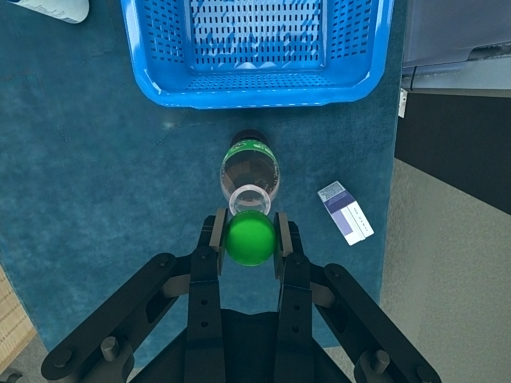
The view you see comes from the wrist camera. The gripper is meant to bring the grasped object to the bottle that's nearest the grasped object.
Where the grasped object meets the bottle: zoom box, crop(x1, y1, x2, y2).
crop(210, 150, 310, 250)
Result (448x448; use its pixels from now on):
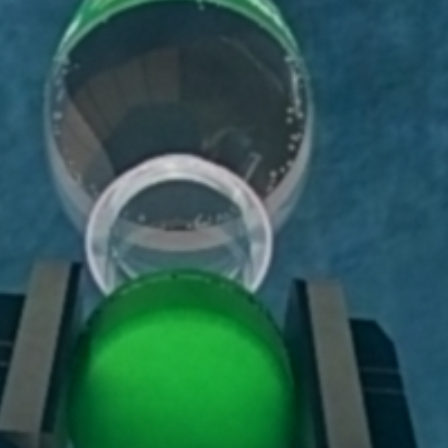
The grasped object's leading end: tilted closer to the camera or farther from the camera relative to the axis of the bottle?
farther
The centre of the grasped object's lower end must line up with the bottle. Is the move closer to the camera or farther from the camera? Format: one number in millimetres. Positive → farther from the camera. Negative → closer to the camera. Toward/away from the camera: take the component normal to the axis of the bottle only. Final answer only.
2
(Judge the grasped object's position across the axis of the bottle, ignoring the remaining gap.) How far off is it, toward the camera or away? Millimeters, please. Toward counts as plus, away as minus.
+2 mm
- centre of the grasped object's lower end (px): (181, 370)
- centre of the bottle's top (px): (178, 287)
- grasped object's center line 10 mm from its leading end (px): (181, 399)
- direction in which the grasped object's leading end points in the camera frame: [-0.02, -0.23, 0.97]
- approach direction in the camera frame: [-0.02, -0.37, 0.93]
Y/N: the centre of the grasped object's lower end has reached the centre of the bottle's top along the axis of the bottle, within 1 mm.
no
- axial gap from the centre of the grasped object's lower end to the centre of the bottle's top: 30 mm
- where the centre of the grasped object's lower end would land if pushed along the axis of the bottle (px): (180, 277)
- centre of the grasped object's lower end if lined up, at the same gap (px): (179, 381)
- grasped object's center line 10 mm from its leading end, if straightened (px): (181, 409)
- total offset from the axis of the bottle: 2 mm
